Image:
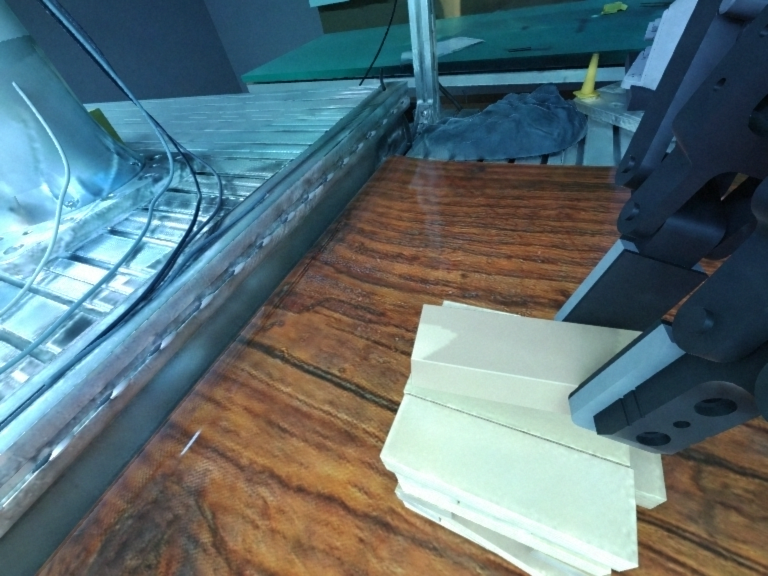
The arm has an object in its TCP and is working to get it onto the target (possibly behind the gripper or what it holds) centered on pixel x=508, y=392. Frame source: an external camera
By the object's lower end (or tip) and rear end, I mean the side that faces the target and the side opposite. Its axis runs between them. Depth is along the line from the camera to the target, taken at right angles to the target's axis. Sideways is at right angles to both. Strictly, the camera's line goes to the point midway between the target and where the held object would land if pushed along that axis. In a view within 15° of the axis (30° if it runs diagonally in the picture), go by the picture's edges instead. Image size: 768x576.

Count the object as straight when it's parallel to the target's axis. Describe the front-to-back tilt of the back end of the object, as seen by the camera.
Leaning away from the camera
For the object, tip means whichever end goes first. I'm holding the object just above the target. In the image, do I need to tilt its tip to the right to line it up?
Yes
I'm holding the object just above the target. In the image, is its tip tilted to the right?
No
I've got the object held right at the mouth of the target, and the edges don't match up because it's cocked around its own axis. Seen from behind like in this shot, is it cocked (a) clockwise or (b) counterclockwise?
b
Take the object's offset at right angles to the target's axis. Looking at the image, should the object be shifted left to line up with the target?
Yes
